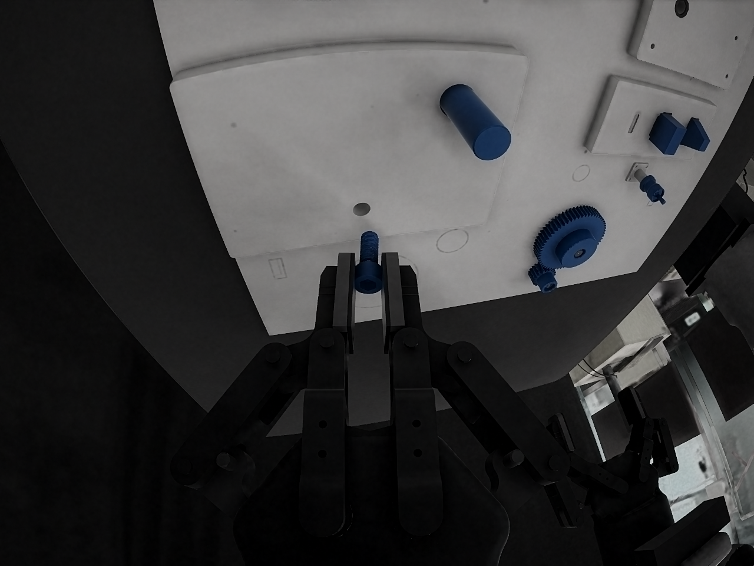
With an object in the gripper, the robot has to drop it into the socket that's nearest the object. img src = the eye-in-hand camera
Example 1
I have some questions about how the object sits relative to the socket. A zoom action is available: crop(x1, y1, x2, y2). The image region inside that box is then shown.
crop(310, 170, 460, 320)
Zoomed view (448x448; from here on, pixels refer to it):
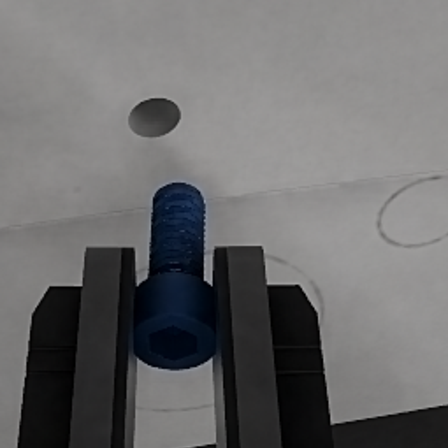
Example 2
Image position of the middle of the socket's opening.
(154, 118)
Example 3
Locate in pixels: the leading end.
(178, 201)
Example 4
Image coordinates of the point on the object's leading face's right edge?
(205, 198)
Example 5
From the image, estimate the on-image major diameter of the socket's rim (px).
52 px
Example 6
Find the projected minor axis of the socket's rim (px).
38 px
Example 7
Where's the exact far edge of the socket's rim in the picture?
(159, 137)
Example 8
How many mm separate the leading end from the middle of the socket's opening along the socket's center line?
24.4 mm
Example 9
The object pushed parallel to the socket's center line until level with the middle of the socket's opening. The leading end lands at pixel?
(153, 100)
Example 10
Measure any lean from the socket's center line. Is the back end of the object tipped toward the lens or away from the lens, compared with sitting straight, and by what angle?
Toward the lens, 4°
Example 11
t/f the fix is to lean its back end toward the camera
false
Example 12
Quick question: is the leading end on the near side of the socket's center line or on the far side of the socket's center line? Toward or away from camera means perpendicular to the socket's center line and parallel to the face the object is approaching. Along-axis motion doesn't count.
near side
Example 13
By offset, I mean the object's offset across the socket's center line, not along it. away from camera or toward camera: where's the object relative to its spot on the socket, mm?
toward camera, 4.2 mm
